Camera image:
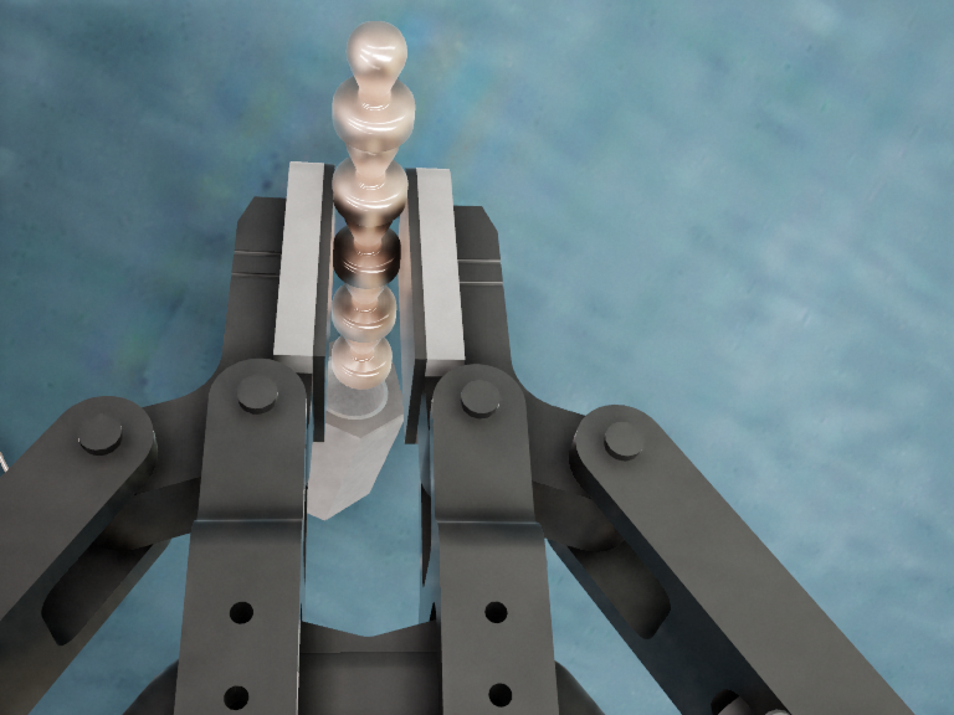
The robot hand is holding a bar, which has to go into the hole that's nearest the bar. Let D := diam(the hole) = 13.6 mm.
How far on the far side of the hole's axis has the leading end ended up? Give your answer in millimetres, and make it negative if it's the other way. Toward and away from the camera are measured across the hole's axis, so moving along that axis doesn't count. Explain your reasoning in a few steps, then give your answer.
Leading end at [361, 365], hole at [348, 386]
Gap along the axis ≈ 5.9 mm
Pushed straight in, it lands at [353, 384]
Its miss has a component of 3.6 px away from the camera
Scale that way ≈ 3.98 px/mm
Offset = 3.6 / 3.98 = 0.9 mm
Answer: 0.9

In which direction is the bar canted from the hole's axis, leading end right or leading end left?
Right

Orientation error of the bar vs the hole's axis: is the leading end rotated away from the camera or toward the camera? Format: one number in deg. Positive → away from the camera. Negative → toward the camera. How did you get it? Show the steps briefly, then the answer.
Leading end at [361, 365]
50 mm back along its center line: [369, 190]
If it were straight, that would be at [444, 160]
The difference has a component of 46.0 px toward the camera
At about 4.08 px/mm, that's 46.0 / 4.08 = 11.3 mm
Its back end leans asin(11.3 / 50) = 13° that way, so its leading end points away from the camera
Answer: 13
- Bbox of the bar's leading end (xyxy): [331, 340, 391, 391]
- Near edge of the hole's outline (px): [338, 412]
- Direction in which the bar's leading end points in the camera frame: [-0.11, 0.52, 0.85]
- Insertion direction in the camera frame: [-0.33, 0.63, 0.70]
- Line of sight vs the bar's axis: 31 degrees
